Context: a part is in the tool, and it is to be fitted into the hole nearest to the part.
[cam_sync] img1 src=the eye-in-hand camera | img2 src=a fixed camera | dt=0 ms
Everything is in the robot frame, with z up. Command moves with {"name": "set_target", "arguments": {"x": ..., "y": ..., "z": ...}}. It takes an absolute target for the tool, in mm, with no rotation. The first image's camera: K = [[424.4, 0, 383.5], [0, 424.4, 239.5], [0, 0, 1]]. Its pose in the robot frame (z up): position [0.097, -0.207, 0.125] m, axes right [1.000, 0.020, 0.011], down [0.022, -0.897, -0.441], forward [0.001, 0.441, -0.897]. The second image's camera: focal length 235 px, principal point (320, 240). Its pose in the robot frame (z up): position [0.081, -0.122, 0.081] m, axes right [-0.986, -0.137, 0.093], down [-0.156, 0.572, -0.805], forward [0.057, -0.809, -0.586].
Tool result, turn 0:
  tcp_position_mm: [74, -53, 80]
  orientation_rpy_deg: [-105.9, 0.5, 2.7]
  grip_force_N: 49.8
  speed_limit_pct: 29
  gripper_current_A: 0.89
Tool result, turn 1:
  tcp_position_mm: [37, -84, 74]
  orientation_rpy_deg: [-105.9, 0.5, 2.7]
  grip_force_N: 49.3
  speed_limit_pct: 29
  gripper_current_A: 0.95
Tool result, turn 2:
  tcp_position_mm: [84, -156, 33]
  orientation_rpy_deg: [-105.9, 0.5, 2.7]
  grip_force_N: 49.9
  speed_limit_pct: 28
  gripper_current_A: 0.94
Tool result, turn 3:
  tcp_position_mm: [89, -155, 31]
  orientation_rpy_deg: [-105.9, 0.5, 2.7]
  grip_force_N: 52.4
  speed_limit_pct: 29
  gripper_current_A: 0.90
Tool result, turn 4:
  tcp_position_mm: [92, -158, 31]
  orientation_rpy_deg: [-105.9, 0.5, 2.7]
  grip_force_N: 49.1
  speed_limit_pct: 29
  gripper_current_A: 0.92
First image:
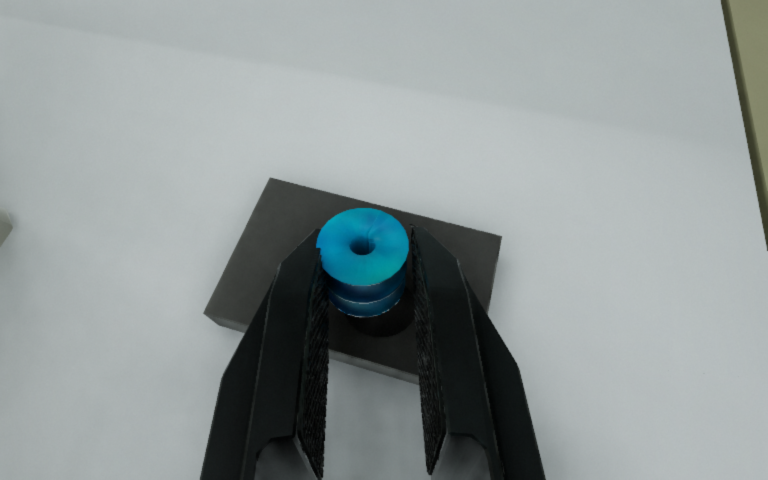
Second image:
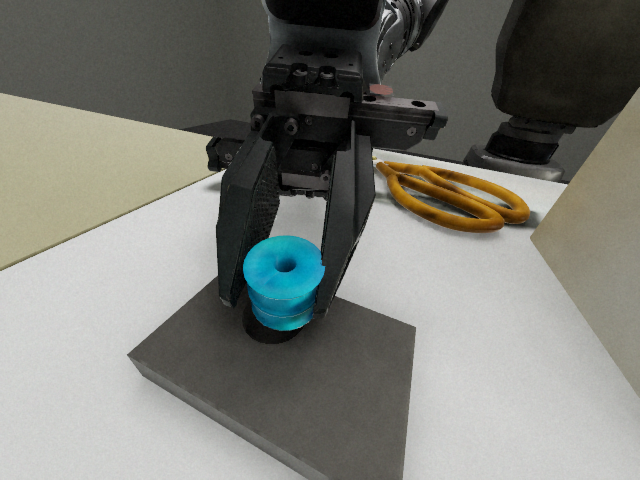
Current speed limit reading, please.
29%
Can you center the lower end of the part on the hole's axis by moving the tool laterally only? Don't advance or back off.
{"name": "set_target", "arguments": {"x": 96, "y": -159, "z": 31}}
